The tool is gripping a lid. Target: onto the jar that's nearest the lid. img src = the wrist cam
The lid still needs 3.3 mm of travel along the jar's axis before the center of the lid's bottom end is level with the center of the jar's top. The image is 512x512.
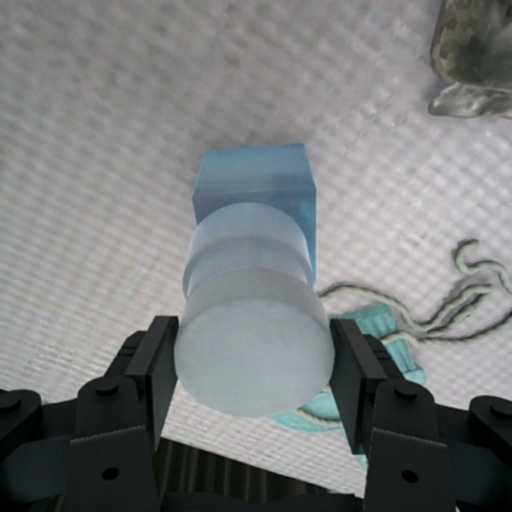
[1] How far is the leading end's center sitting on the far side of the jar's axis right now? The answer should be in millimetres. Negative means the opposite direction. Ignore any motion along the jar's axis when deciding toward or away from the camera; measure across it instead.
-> 0.9
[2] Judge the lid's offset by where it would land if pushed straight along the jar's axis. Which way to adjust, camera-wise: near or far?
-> Near.
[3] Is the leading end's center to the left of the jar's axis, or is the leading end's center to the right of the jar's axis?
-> Right
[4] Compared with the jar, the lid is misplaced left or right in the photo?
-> Right
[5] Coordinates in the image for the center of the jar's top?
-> (248, 318)
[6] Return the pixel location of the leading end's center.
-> (254, 327)
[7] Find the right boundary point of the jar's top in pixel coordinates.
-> (312, 318)
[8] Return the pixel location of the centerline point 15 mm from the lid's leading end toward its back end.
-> (254, 357)
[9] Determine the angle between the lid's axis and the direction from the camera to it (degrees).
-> 40°
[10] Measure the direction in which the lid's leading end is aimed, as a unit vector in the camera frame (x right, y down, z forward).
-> [0.00, -0.50, 0.86]
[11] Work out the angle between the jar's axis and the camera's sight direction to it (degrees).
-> 44°
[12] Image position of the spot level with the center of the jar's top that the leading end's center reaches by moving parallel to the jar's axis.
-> (254, 320)
